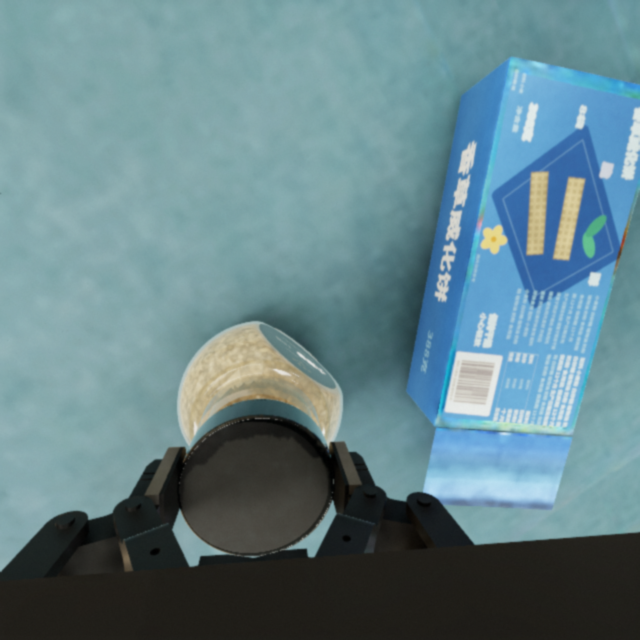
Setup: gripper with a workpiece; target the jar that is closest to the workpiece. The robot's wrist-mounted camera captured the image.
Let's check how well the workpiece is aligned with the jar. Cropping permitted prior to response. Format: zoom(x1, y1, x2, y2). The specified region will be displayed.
zoom(140, 320, 360, 540)
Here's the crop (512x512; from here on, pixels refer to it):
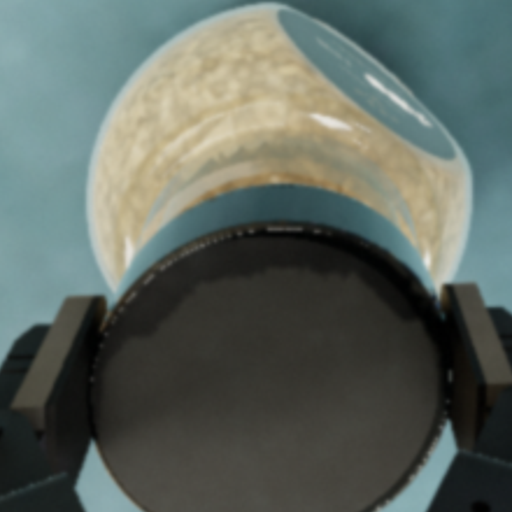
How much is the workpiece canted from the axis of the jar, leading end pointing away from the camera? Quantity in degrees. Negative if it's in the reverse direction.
1
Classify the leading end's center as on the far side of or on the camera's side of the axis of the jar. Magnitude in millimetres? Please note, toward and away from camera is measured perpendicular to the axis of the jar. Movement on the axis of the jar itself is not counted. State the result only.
6.0 mm to the far side
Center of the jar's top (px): (278, 299)
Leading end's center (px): (277, 337)
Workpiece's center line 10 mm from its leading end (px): (276, 366)
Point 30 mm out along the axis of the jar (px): (271, 391)
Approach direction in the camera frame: [-0.12, -0.19, 0.97]
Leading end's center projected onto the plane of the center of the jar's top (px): (278, 326)
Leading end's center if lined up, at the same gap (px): (277, 310)
